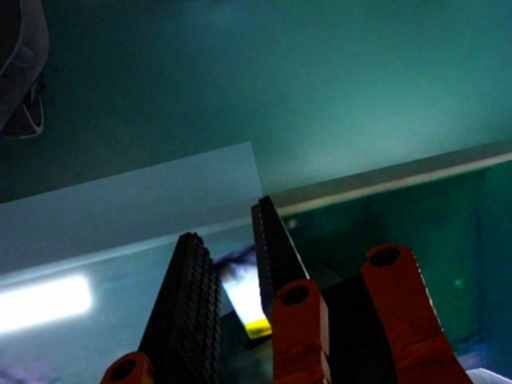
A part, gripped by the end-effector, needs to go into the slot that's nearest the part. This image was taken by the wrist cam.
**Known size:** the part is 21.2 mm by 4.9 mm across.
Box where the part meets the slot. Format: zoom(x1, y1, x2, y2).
zoom(180, 204, 360, 384)
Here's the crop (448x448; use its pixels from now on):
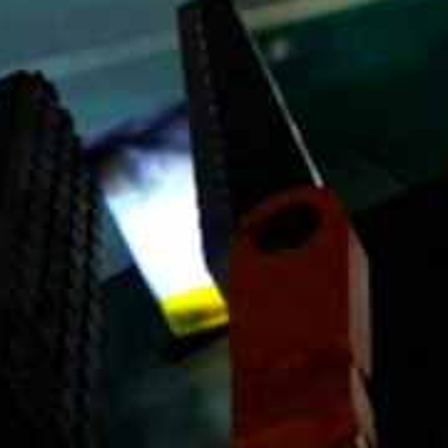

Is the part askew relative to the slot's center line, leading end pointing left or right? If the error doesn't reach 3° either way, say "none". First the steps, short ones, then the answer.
Leading end at (241, 315)
30 mm back along its center line: (151, 134)
If it were straight, that would be at (157, 136)
The difference has a component of 4.7 px left
At about 7.29 px/mm, that's 4.7 / 7.29 = 0.6 mm
Its rear end leans asin(0.6 / 30) = 1° that way, so its leading end points right
Answer: none

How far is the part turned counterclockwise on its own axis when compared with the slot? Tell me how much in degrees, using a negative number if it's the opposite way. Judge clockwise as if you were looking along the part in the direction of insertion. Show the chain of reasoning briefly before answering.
Across its leading end, its midline runs from (178, 333) to (308, 296)
Matched to the slot, that would run from (177, 352) to (305, 279)
So it's rolled about 30° clockwise
Answer: -30

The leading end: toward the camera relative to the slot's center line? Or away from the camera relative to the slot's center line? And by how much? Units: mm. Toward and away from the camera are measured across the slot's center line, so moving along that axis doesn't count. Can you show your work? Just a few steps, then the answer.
Leading end at (241, 315), slot at (226, 323)
Gap along the axis ≈ 1.2 mm
Pushed straight in, it lands at (245, 322)
Its miss has a component of 7.4 px toward the camera
Scale that way ≈ 3.61 px/mm
Offset = 7.4 / 3.61 = 2.0 mm
Answer: toward, 2.0 mm

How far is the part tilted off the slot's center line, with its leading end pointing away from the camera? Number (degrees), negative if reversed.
-4

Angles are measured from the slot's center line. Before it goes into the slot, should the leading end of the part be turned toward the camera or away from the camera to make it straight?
away

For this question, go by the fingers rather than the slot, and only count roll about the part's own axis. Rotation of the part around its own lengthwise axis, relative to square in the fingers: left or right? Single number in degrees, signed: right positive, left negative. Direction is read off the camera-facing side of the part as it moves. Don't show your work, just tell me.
-14
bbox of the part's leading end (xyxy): [174, 287, 310, 342]
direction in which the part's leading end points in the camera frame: [0.43, 0.89, 0.18]
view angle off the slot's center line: 60°
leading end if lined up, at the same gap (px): (223, 316)
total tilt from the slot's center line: 4°
